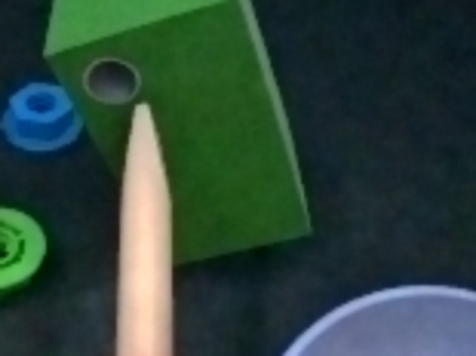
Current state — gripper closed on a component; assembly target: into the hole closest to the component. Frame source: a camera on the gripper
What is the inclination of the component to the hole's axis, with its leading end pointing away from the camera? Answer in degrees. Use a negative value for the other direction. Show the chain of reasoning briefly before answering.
Leading end at (147,119)
50 mm back along its center line: (145,280)
If it were straight, that would be at (148,269)
The difference has a component of 12.2 px further from the camera
At about 2.6 px/mm, that's 12.2 / 2.6 = 4.7 mm
Its back end leans asin(4.7 / 50) = 5° that way, so its leading end points nearer to the camera
Answer: -5
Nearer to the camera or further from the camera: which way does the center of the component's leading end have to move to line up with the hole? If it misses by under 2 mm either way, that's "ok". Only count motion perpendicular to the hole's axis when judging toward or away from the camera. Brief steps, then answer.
Leading end at (147,119), hole at (112,81)
Gap along the axis ≈ 6.8 mm
Pushed straight in, it lands at (147,103)
Its miss has a component of 20.5 px further from the camera
Scale that way ≈ 2.82 px/mm
Offset = 20.5 / 2.82 = 7.3 mm
Answer: nearer
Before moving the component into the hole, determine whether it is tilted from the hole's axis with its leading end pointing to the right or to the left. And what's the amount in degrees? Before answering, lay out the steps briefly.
Leading end at (147,119)
50 mm back along its center line: (145,280)
If it were straight, that would be at (148,269)
The difference has a component of 2.1 px to the left
At about 4.46 px/mm, that's 2.1 / 4.46 = 0.5 mm
Its back end leans asin(0.5 / 50) = 1° that way, so its leading end points to the right
Answer: right, 1 degree
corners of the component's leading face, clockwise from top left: (135,103), (148,101), (159,133), (146,135)
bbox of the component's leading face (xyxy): [135, 101, 159, 135]
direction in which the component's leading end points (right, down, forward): [0.01, -0.83, 0.55]
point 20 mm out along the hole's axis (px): (109,131)
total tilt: 5 degrees
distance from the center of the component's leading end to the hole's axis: 12.2 mm
